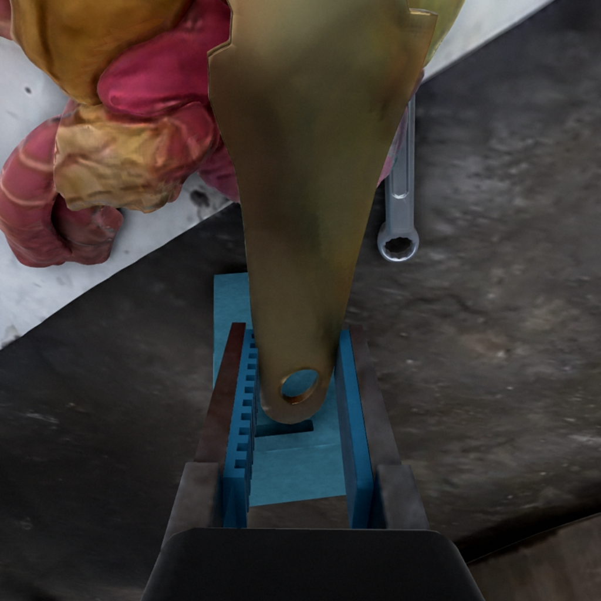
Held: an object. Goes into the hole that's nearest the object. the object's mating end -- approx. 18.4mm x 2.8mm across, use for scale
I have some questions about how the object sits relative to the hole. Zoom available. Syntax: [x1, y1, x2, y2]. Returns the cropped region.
[160, 250, 410, 500]
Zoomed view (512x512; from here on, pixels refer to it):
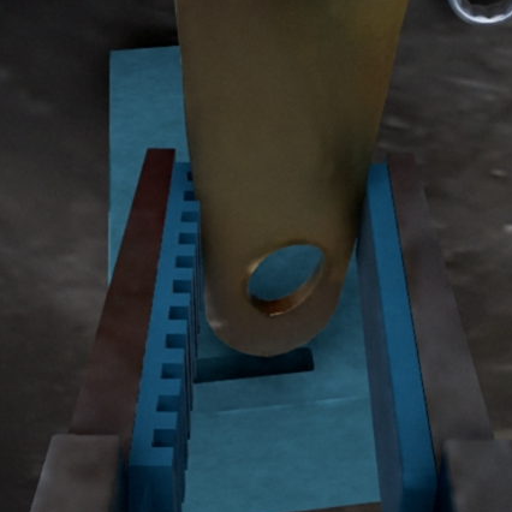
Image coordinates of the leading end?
x=269, y=349
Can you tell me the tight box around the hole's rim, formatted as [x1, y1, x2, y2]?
[181, 346, 314, 385]
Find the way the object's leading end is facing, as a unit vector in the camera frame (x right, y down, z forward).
[-0.04, 0.74, 0.67]
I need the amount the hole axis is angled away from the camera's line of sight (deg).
33.7
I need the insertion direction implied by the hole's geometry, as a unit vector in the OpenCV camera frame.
[0.00, 0.75, 0.66]
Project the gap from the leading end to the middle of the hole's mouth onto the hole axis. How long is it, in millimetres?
8 mm
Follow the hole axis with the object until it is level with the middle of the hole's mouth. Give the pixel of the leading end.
x=269, y=379
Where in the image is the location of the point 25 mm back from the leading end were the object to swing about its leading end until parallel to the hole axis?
x=267, y=236
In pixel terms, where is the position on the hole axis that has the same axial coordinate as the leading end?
x=246, y=335
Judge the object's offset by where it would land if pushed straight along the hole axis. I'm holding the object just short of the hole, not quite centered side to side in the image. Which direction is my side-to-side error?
Rightward.
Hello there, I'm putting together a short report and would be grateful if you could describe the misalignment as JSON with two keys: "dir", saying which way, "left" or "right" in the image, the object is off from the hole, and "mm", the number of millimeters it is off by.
{"dir": "right", "mm": 3}
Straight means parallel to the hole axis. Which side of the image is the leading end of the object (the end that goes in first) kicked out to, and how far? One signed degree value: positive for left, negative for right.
1.9°
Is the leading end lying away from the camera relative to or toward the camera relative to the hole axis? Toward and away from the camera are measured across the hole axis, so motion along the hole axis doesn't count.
Toward
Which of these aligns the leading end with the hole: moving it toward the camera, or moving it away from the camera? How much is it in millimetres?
3 mm away
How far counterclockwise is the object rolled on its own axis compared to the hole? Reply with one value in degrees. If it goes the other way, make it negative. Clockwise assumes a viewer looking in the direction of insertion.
1.1
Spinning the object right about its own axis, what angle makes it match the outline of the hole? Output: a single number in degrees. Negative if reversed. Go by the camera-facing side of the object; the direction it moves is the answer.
-1.1
